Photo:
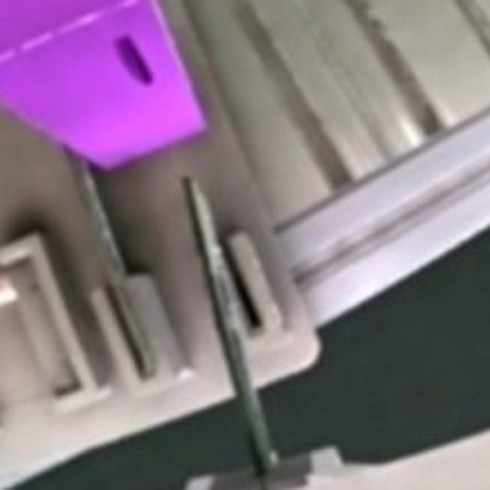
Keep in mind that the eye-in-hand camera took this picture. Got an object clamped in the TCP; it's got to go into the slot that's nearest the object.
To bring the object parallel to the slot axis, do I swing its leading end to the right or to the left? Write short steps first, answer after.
Leading end at [195, 189]
50 mm back along its center line: [251, 414]
If it were straight, that would be at [282, 402]
The difference has a component of 32.9 px to the left
At about 4.64 px/mm, that's 32.9 / 4.64 = 7.1 mm
Its back end leans asin(7.1 / 50) = 8° that way, so its leading end points to the right
Final answer: Left
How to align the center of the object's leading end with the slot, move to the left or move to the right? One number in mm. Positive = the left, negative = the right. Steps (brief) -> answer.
Leading end at [195, 189], slot at [135, 64]
Gap along the axis ≈ 30.7 mm
Pushed straight in, it lands at [148, 64]
Its miss has a component of 12.4 px to the right
Scale that way ≈ 4.44 px/mm
Offset = 12.4 / 4.44 = 2.8 mm
Final answer: +2.8
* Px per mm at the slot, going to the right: 4.5
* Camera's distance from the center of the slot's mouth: 13.9 cm
